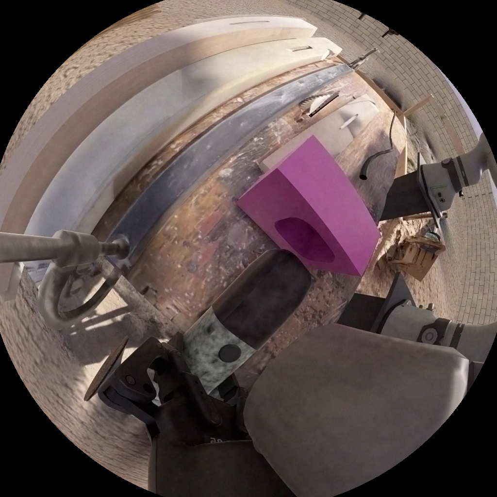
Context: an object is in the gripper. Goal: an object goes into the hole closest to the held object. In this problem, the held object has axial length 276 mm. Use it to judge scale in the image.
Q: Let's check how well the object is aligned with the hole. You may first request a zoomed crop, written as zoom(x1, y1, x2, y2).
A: zoom(120, 170, 380, 430)
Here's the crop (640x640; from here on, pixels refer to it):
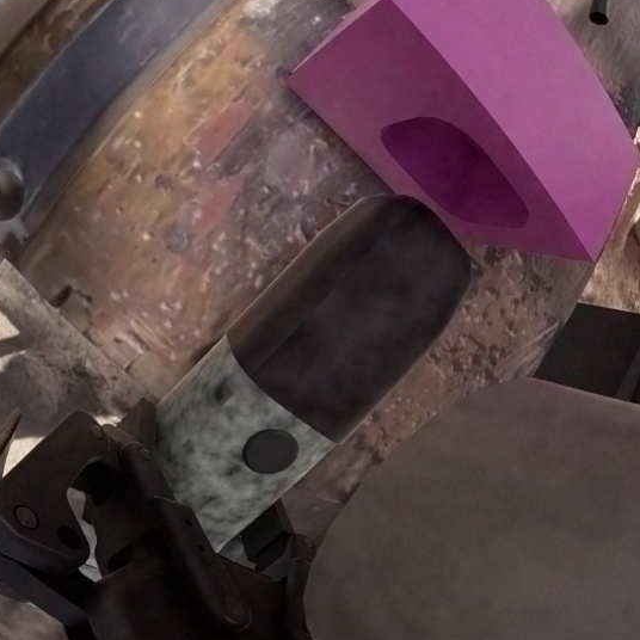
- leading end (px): [424, 229]
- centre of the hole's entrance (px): [451, 176]
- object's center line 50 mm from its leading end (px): [344, 320]
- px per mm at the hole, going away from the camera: 1.0
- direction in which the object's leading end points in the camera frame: [0.68, -0.71, 0.20]
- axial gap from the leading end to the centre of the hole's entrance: 20 mm
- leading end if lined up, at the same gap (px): [423, 215]
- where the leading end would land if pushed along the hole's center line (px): [451, 193]
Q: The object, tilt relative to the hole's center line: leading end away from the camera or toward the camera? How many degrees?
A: 0 degrees
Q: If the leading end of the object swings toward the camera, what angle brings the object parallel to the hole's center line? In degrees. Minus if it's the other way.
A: 0
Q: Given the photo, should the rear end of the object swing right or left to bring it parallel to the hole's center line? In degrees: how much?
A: right, 4 degrees
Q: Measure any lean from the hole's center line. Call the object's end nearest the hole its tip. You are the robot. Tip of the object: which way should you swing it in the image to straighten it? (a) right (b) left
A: b
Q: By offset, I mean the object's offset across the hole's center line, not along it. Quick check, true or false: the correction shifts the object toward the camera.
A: True
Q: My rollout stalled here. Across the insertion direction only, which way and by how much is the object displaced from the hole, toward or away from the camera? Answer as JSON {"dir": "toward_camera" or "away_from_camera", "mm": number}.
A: {"dir": "away_from_camera", "mm": 14}
